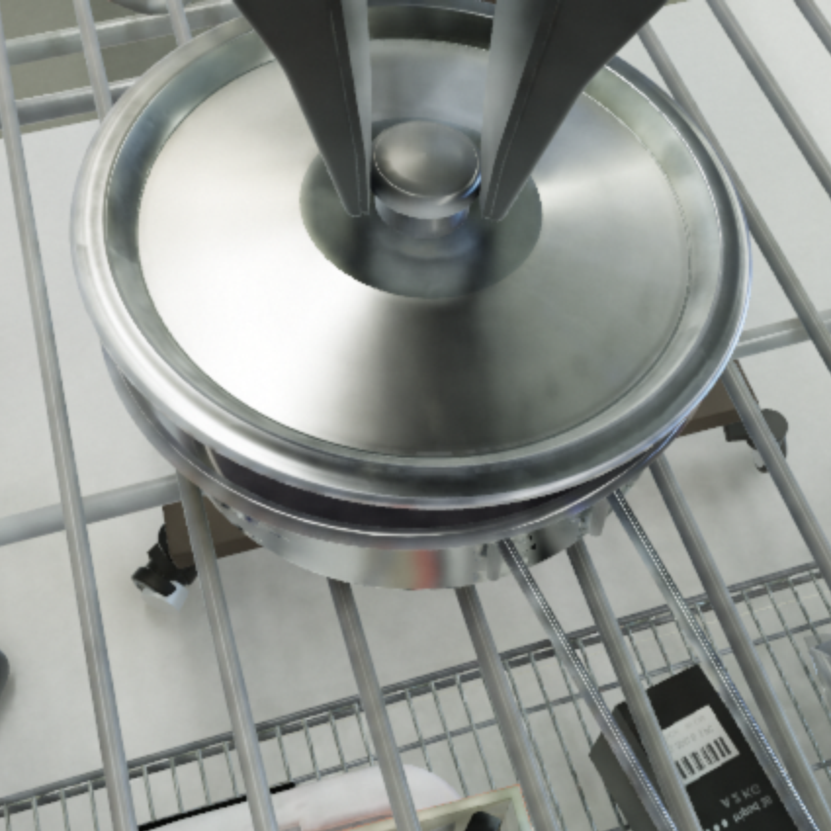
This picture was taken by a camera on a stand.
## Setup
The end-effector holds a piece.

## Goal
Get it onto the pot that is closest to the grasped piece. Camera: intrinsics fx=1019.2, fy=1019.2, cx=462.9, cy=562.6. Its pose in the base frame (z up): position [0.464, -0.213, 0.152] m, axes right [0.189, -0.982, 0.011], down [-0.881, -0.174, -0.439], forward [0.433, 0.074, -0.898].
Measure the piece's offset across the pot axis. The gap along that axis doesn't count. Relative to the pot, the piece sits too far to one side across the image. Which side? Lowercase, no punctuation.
right
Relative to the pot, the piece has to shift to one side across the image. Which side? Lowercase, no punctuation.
left
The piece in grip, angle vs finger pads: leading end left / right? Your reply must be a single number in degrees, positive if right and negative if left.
-2
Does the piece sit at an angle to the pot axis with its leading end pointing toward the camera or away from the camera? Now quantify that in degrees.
0 degrees
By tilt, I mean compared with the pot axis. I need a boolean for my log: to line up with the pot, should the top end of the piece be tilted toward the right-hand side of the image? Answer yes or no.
no
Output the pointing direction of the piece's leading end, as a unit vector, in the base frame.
[-0.02, 0.08, -1.00]
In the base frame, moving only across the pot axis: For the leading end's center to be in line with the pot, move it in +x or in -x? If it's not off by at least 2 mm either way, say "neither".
neither
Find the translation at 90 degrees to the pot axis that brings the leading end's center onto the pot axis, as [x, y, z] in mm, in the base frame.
[-0.6, 1.0, 0.0]
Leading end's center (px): (420, 228)
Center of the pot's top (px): (414, 262)
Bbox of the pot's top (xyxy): [92, 49, 731, 544]
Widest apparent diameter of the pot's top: 640 px
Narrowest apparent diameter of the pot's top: 493 px
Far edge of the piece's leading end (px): (411, 37)
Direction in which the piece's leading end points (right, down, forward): [-0.10, 0.44, 0.89]
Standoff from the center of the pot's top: 7.0 mm
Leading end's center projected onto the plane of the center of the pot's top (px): (421, 261)
